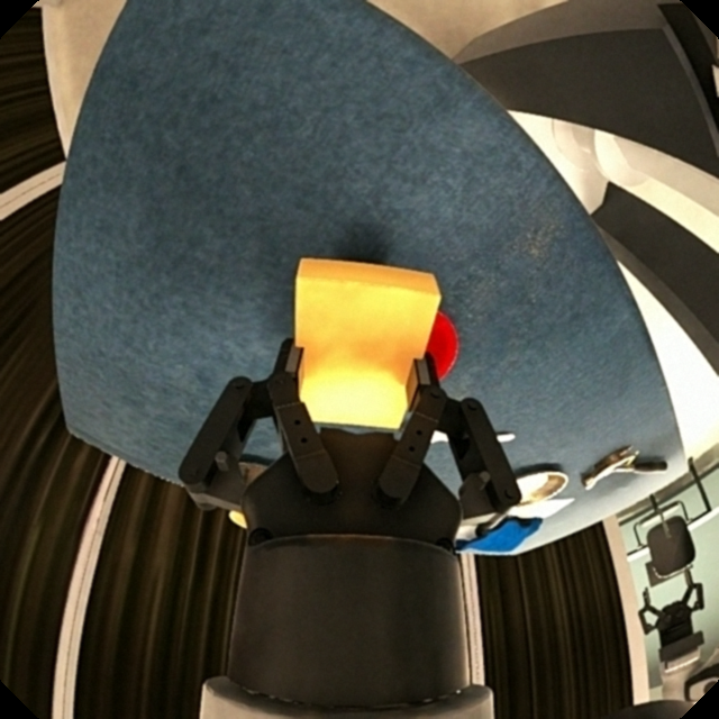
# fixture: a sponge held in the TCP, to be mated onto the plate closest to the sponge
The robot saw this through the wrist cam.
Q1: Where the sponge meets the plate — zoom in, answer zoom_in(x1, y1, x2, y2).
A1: zoom_in(150, 130, 510, 490)
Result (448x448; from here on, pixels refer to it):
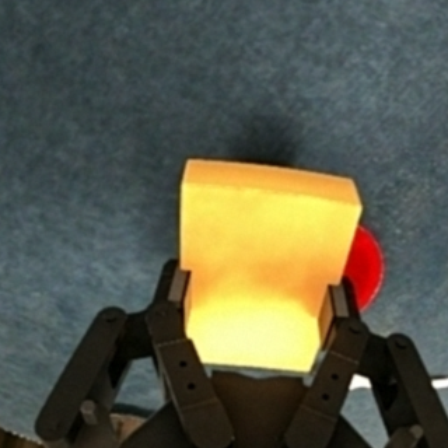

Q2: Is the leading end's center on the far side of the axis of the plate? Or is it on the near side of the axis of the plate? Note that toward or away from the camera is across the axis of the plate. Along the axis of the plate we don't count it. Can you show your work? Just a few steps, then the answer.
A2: Leading end at [258, 263], plate at [299, 279]
Gap along the axis ≈ 21.7 mm
Pushed straight on, it lands at [259, 236]
Its miss has a component of 45.0 px to the near side
Scale that way ≈ 1.4 px/mm
Offset = 45.0 / 1.4 = 32.1 mm
=> near side

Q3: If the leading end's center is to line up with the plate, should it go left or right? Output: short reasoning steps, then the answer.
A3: Leading end at [258, 263], plate at [299, 279]
Gap along the axis ≈ 21.7 mm
Pushed straight on, it lands at [259, 236]
Its miss has a component of 37.9 px left
Scale that way ≈ 1.84 px/mm
Offset = 37.9 / 1.84 = 20.6 mm
=> right

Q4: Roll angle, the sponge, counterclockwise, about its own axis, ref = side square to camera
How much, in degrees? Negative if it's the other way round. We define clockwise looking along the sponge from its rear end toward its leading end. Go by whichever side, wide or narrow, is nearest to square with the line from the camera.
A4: -5

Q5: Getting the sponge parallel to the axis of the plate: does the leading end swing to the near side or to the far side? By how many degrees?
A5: near side, 4°

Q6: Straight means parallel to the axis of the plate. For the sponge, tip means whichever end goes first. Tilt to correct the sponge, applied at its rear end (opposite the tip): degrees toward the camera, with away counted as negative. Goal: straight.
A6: -4°

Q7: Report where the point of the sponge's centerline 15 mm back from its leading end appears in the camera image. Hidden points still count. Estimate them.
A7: [258, 283]

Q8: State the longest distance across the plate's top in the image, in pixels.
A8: 169 px

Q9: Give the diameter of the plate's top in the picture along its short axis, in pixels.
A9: 125 px

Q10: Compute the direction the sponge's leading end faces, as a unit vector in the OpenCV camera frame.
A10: [0.02, -0.65, 0.76]

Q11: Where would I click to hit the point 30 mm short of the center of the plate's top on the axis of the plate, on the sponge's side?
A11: [302, 319]
